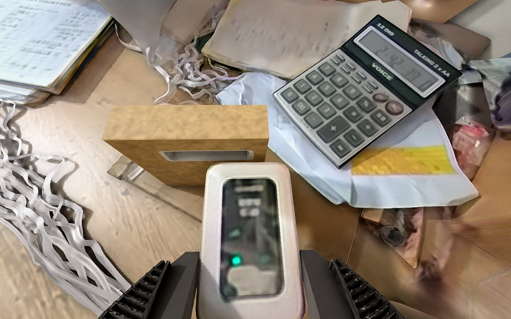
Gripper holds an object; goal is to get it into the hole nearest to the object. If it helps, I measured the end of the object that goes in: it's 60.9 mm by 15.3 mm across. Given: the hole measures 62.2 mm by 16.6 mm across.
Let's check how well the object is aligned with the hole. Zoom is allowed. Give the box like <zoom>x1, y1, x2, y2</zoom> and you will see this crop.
<zoom>120, 19, 420, 319</zoom>
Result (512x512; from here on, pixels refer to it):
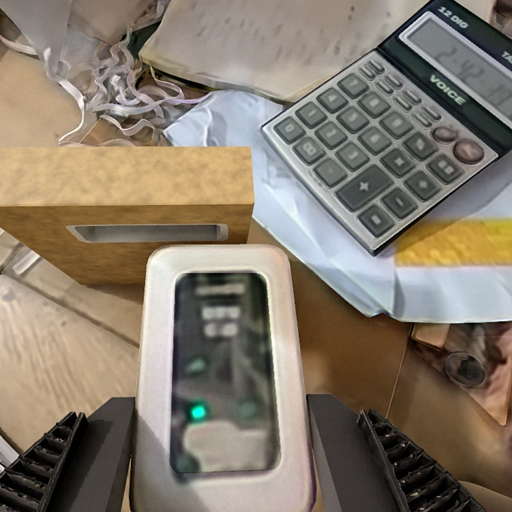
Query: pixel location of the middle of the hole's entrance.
(151, 233)
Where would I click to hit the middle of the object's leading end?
(218, 247)
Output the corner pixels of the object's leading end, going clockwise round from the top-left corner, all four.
(158, 243), (276, 241), (271, 252), (164, 254)
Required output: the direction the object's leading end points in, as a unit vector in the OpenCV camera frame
[-0.03, -0.92, 0.38]
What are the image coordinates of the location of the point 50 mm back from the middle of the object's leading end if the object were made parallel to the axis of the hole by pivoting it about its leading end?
(220, 367)
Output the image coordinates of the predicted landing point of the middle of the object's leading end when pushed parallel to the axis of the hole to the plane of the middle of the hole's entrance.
(218, 235)
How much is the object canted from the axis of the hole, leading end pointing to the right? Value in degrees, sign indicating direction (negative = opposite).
0
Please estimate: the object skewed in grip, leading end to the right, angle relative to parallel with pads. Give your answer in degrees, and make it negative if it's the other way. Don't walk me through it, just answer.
-1
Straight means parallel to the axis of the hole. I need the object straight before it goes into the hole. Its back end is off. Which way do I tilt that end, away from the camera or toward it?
Toward the camera.
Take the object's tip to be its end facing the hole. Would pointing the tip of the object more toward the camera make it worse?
Yes
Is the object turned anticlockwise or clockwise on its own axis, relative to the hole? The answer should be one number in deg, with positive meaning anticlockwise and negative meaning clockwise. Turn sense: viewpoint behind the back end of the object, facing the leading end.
0
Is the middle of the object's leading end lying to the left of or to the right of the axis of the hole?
Right
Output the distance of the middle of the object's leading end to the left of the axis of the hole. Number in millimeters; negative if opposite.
-30.0
